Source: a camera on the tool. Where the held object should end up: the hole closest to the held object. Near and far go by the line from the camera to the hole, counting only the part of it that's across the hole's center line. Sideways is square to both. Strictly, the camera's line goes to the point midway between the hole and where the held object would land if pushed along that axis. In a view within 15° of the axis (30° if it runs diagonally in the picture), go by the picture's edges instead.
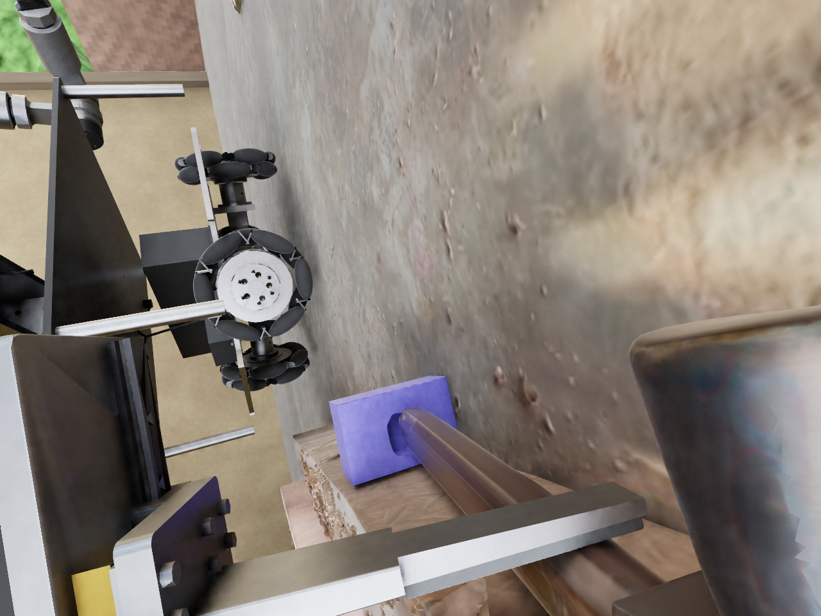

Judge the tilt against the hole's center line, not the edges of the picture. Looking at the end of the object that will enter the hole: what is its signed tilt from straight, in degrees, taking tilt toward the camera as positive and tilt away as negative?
-8°
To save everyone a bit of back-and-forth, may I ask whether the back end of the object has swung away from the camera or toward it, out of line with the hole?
Toward
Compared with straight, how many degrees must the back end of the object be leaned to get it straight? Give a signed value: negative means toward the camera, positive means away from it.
+8°
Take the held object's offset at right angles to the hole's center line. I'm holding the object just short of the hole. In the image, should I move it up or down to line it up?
down
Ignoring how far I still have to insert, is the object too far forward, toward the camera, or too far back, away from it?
It's too far back.
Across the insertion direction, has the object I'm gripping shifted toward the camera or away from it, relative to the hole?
It has shifted away from the camera.
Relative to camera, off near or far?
Far
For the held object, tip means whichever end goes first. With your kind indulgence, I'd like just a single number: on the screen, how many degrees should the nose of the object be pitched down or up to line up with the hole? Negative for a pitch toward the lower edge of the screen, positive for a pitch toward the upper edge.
-5°
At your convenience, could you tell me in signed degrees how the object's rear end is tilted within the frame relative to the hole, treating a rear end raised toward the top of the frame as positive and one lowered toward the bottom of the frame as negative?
-5°
